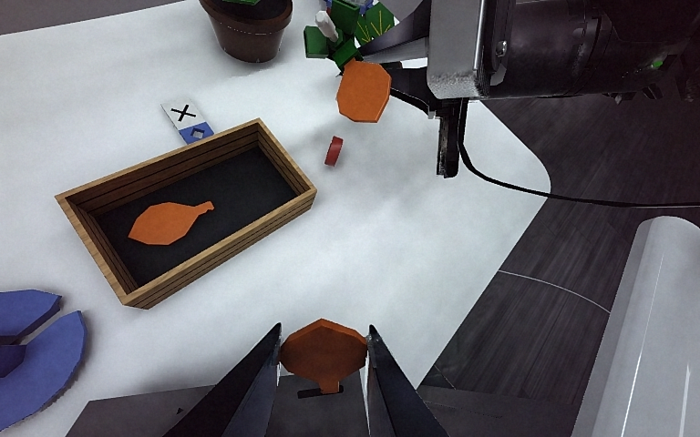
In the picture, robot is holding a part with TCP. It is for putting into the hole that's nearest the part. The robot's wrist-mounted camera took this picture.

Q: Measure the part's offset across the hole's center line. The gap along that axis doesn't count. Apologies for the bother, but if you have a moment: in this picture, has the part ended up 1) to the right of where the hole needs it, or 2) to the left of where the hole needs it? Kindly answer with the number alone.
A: 1
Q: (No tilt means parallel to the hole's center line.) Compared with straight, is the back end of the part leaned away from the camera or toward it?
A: Toward the camera
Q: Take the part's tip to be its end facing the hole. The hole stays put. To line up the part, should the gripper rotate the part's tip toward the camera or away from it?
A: Rotate the tip 10° toward the camera.
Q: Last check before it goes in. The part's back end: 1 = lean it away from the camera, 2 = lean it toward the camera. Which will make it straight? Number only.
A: 1
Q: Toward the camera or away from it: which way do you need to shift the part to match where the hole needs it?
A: Away
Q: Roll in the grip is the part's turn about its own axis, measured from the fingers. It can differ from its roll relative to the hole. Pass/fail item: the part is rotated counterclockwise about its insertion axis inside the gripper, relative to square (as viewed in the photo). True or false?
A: True
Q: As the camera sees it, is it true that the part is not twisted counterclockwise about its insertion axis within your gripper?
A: No
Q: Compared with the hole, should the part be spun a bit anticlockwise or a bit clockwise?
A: anticlockwise
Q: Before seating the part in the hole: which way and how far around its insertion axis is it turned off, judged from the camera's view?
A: clockwise 3°
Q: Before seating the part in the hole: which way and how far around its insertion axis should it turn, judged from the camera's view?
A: counterclockwise 3°
